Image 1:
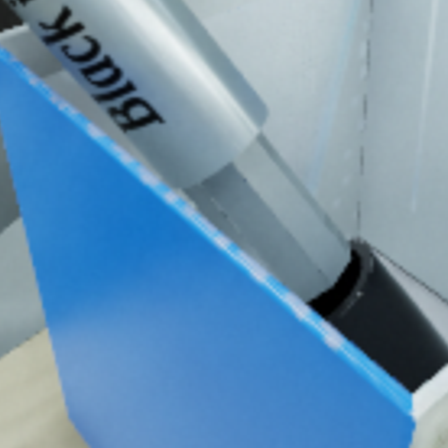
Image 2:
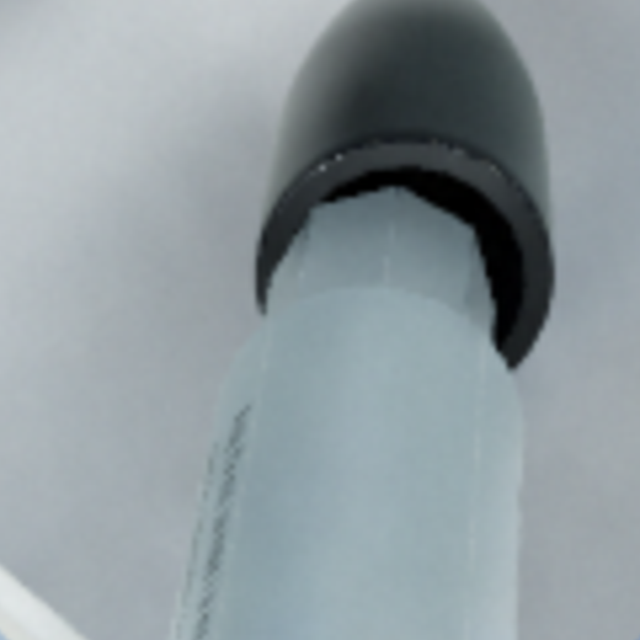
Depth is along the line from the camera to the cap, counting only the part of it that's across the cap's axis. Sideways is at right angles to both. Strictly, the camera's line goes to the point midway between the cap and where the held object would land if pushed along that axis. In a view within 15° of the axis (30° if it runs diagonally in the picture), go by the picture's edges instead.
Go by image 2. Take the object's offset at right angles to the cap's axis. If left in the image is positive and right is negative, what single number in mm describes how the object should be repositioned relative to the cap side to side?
-1.5 mm
